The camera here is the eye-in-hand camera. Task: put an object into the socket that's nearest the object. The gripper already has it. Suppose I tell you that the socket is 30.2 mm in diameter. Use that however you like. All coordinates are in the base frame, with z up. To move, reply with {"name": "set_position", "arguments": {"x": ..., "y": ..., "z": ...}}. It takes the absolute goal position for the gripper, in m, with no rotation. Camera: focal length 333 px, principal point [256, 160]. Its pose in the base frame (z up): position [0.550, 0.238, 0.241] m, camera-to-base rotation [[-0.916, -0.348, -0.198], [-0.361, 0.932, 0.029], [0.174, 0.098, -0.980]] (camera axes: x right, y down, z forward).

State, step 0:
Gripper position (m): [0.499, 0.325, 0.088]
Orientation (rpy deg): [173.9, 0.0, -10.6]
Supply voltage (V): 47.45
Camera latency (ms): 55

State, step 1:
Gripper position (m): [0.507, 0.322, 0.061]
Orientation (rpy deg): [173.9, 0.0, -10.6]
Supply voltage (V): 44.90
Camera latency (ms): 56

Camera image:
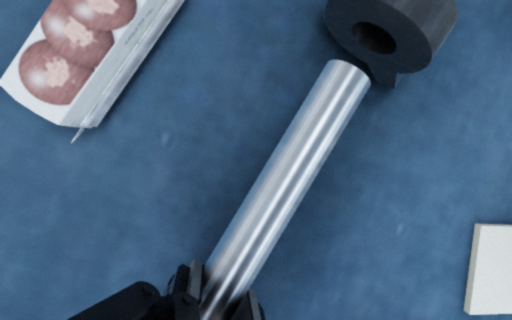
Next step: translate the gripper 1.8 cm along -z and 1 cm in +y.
{"name": "set_position", "arguments": {"x": 0.507, "y": 0.332, "z": 0.043}}
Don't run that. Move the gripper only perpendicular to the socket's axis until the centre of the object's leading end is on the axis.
{"name": "set_position", "arguments": {"x": 0.503, "y": 0.323, "z": 0.051}}
